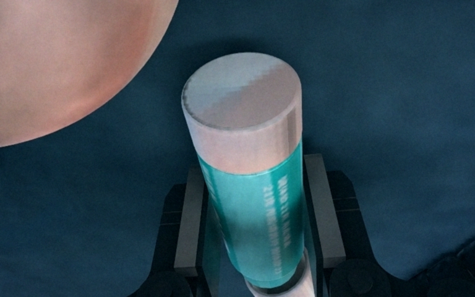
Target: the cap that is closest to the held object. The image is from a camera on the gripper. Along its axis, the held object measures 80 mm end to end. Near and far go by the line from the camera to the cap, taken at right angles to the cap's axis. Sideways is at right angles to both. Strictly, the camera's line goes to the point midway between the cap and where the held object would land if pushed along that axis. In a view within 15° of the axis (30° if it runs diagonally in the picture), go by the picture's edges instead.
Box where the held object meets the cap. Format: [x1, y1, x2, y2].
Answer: [120, 67, 350, 297]
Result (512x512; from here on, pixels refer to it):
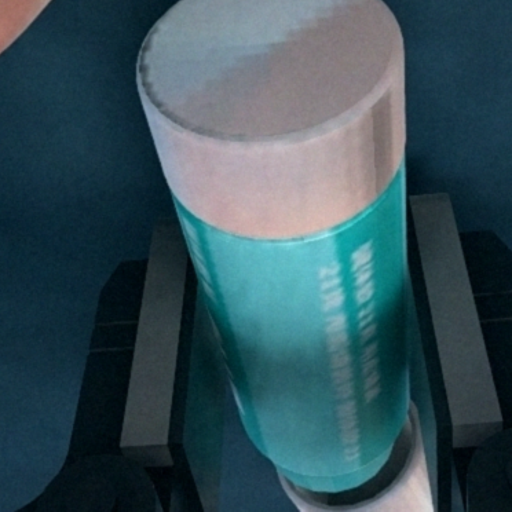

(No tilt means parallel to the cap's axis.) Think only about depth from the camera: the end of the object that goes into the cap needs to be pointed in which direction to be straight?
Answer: Toward the camera

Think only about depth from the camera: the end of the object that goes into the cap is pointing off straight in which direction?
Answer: Away from the camera

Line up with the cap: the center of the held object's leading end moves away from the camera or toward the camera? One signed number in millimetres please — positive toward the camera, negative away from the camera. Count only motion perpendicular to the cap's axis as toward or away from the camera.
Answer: -2

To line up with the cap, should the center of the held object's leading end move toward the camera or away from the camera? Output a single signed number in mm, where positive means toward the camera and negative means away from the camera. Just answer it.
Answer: -2
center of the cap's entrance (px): (346, 441)
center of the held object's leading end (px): (328, 428)
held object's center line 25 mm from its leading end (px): (315, 346)
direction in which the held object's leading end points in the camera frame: [0.13, 0.65, 0.75]
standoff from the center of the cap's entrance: 9 mm
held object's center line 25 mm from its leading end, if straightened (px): (271, 340)
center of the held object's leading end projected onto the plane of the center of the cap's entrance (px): (346, 454)
